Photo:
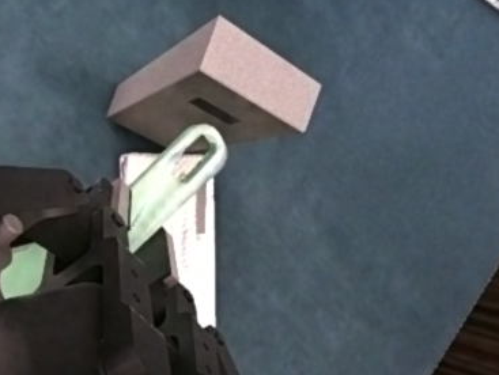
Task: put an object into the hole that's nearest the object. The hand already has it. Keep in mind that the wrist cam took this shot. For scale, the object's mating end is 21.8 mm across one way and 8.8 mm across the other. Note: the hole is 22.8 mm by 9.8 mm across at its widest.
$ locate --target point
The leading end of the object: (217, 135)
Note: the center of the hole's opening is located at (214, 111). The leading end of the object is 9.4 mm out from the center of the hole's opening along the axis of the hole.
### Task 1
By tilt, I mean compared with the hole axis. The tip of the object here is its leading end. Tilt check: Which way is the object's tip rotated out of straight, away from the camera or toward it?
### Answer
The tip is rotated 3.8° away from the camera.
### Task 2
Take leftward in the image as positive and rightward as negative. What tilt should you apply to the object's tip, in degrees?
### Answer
25.9°
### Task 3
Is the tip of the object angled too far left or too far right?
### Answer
Too far right
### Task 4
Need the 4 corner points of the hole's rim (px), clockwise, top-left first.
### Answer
(187, 101), (199, 97), (242, 121), (229, 124)
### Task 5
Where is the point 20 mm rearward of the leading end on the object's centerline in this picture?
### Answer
(183, 167)
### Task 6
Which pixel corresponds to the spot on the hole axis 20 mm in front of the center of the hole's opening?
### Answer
(199, 155)
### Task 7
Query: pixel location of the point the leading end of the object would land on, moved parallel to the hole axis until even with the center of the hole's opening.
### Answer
(224, 115)
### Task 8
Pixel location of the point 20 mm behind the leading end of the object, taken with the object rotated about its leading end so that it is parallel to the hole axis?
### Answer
(201, 179)
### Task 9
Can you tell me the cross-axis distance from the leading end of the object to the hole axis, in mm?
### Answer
4.5
